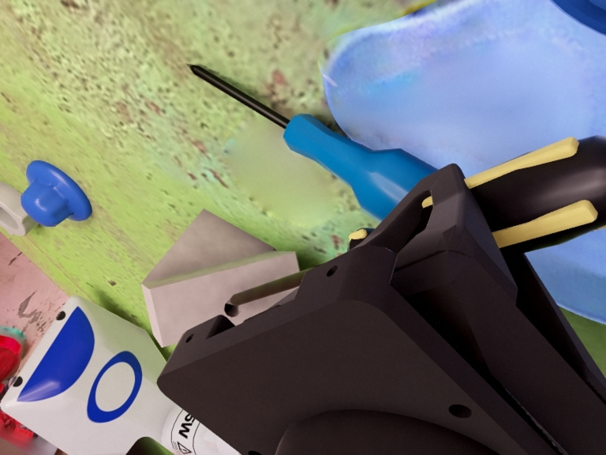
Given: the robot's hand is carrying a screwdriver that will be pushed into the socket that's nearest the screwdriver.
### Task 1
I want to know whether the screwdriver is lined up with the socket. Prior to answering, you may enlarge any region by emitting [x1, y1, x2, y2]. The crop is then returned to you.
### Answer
[180, 250, 280, 350]
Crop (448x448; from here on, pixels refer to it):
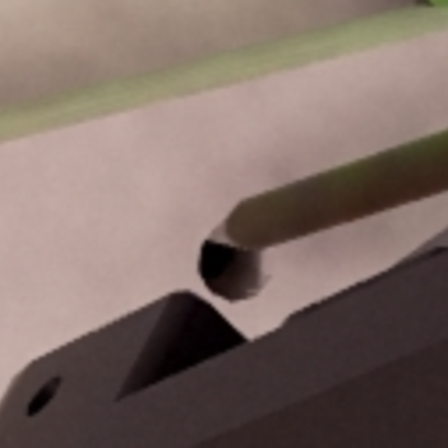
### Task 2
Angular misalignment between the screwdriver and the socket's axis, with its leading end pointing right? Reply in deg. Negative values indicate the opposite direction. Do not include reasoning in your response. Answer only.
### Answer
-19
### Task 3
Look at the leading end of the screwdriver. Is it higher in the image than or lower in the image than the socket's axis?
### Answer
Higher
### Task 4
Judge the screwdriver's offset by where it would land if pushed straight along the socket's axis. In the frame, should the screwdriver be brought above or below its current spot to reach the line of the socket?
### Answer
Below
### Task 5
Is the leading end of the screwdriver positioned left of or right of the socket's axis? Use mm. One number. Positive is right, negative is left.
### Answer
-4.7
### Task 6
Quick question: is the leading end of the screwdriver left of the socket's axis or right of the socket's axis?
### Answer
Left
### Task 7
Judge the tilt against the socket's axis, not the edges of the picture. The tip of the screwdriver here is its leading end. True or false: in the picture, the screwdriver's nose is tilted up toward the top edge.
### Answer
False
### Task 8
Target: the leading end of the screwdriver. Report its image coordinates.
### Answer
[206, 239]
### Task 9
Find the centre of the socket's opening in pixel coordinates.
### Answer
[236, 261]
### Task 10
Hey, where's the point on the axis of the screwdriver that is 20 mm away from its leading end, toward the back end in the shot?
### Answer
[306, 207]
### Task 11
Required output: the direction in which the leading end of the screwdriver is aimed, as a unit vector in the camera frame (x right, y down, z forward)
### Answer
[-0.62, 0.26, 0.74]
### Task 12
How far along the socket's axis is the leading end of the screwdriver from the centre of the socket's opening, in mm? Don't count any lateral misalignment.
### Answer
Can't tell exactly when looking along the axis: about 0 to 16 mm. A side view would settle it.
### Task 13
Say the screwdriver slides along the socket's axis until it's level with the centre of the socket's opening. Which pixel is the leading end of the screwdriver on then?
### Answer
[195, 234]
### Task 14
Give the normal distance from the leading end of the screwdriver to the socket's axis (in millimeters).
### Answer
5.7
